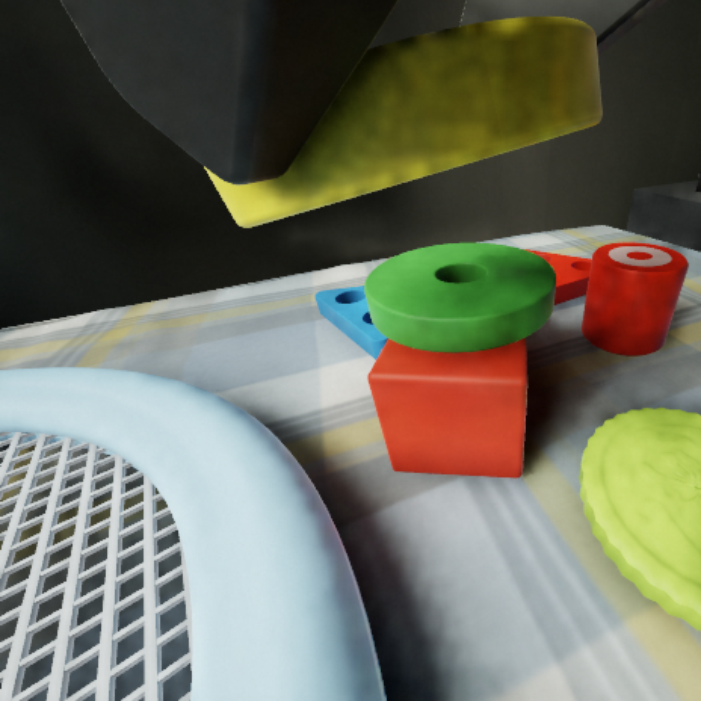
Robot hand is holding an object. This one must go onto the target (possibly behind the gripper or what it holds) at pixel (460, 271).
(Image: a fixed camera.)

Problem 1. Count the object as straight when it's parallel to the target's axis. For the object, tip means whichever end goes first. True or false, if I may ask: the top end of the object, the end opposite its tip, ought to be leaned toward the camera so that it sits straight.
True
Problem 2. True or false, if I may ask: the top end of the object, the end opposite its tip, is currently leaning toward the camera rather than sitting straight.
False
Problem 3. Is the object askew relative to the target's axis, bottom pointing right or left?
Right
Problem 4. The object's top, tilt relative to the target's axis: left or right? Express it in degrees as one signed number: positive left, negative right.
12
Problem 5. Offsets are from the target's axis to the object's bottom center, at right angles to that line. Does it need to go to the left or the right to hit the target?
right
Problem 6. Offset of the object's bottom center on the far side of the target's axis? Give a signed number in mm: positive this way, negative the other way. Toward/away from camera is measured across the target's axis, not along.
-26.4
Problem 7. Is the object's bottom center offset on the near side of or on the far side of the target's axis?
Near side
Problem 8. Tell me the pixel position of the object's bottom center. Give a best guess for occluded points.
[424, 175]
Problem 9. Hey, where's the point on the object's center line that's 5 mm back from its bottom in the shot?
[410, 131]
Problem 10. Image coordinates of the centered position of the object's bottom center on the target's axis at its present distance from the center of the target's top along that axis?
[452, 153]
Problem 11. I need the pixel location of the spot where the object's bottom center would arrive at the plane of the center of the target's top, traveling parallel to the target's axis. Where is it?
[441, 333]
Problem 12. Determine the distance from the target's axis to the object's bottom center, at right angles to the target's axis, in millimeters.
26.8
